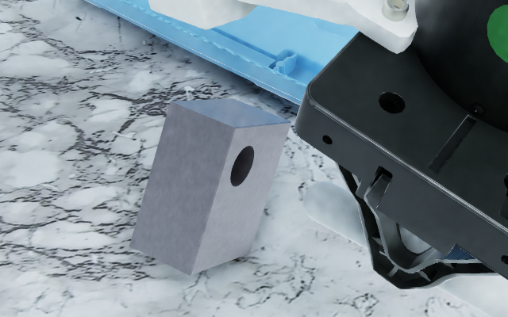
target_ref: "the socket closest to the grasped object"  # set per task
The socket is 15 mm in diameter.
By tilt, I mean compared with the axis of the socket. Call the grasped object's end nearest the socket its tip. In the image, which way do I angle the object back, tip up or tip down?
Tip down
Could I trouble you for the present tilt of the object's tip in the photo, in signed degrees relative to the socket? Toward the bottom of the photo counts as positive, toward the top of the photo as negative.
-4°
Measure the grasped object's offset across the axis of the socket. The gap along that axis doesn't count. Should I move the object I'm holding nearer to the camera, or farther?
I should move it farther.
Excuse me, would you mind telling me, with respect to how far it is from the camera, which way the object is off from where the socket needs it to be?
Too near the camera
